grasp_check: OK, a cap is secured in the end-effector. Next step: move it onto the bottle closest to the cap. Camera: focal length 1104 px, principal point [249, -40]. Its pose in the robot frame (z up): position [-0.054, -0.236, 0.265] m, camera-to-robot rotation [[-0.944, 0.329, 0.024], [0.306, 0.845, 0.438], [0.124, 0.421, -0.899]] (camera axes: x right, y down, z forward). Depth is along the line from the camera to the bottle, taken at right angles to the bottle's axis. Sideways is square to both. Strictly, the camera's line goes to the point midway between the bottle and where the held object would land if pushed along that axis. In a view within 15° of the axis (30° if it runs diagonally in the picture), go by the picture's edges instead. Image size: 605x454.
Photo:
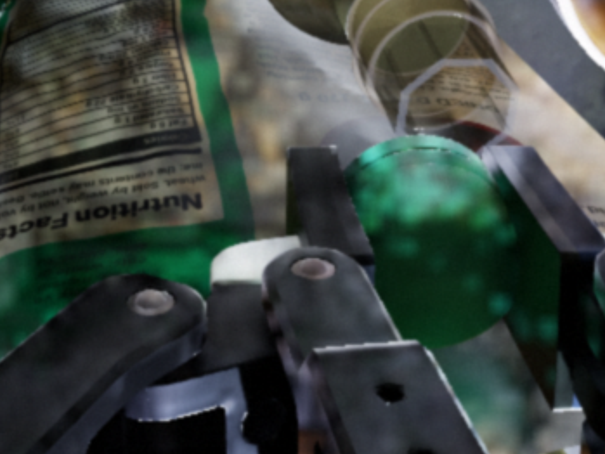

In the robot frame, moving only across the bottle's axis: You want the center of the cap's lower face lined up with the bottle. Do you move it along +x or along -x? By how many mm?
-x, 11.9 mm
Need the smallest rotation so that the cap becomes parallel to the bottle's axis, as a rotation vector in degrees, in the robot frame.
[-1, -4, 0]
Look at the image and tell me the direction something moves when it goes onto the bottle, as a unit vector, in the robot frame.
[0.00, 0.00, -1.00]
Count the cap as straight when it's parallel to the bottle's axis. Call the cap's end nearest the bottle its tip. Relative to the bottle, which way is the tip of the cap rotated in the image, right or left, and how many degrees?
Right, 4 degrees
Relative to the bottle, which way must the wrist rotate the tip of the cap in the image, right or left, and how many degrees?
Left, 4 degrees
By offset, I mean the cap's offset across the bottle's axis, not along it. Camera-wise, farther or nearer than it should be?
Farther
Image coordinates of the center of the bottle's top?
[457, 112]
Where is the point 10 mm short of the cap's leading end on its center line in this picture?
[424, 247]
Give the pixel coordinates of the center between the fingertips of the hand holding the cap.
[406, 205]
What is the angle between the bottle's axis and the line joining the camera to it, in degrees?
37°
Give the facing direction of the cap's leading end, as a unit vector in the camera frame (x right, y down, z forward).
[-0.05, -0.43, 0.90]
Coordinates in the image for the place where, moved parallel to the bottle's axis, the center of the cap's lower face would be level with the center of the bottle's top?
[393, 158]
